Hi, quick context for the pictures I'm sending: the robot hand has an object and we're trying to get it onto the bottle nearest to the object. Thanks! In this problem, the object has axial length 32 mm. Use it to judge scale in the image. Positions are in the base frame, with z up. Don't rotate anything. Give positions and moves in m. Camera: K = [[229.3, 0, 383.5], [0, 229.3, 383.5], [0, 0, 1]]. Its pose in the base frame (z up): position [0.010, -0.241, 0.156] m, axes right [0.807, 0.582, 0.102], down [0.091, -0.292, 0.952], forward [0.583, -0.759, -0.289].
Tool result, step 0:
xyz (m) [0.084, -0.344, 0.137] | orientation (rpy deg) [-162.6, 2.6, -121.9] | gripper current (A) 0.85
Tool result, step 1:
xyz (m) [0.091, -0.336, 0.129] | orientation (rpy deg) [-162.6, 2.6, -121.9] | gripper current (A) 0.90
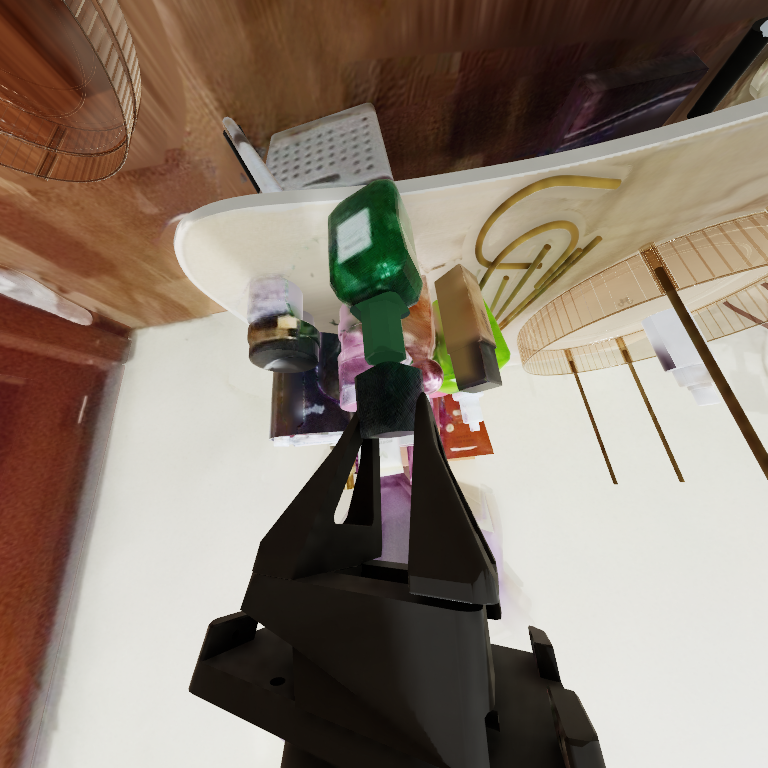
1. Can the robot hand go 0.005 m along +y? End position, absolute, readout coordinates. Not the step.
[0.091, -0.331, 0.129]
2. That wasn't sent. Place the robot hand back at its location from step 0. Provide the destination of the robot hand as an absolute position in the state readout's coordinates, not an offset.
[0.084, -0.344, 0.137]
